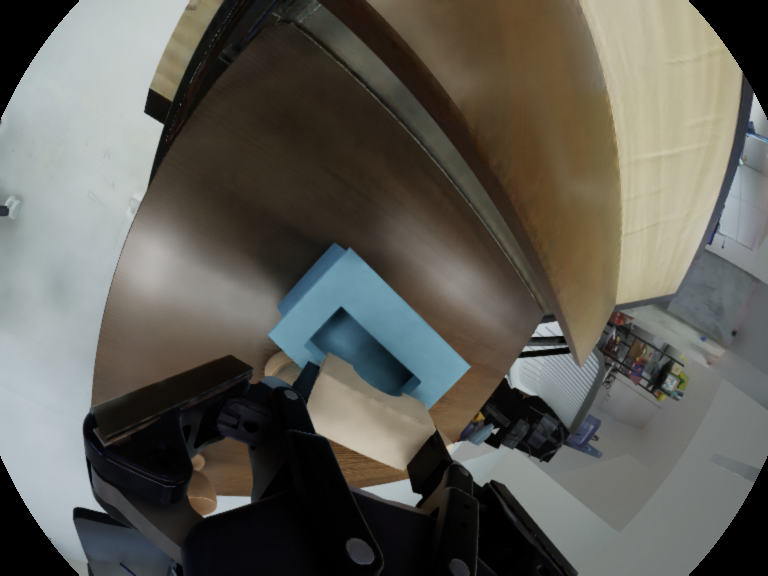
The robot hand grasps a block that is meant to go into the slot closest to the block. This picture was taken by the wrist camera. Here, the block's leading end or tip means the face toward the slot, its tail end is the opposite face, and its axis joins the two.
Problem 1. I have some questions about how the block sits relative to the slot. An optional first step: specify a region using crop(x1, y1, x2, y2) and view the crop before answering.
crop(210, 250, 490, 530)
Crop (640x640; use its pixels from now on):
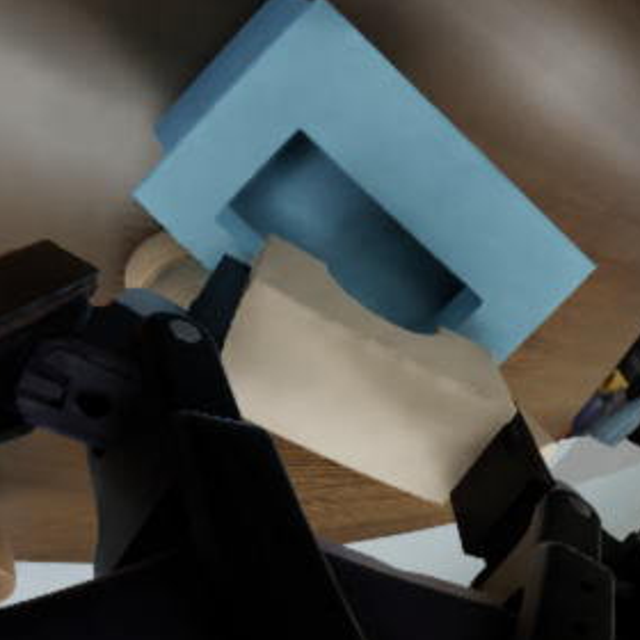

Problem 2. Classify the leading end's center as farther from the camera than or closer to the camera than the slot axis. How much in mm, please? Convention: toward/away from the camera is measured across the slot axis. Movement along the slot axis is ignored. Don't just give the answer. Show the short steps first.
Leading end at (352,342), slot at (350,263)
Gap along the axis ≈ 3.4 mm
Pushed straight in, it lands at (352,337)
Its miss has a component of 74.3 px farther from the camera
Scale that way ≈ 3.88 px/mm
Offset = 74.3 / 3.88 = 19.1 mm
Final answer: 19.1 mm farther

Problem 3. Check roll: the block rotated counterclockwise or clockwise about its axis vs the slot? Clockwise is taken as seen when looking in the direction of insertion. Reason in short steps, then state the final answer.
Across its leading end, its midline runs from (240,281) to (458,394)
Matched to the slot, that would run from (256,259) to (441,413)
So it's rolled about 13° counterclockwise
Final answer: Counterclockwise

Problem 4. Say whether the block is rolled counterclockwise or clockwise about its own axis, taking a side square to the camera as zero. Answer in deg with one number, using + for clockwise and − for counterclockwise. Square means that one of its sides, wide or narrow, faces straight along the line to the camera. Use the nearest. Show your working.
Across its leading end, its midline runs from (240,281) to (458,394)
Square to the camera, that would run from (226,341) to (479,337)
So it's rolled about 31° clockwise
Final answer: 31
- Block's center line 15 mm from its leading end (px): (353,372)
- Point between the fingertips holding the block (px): (350,361)
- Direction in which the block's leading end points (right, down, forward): [-0.07, -0.07, 0.99]
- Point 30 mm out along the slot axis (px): (351,305)
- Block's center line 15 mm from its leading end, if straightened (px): (353,368)
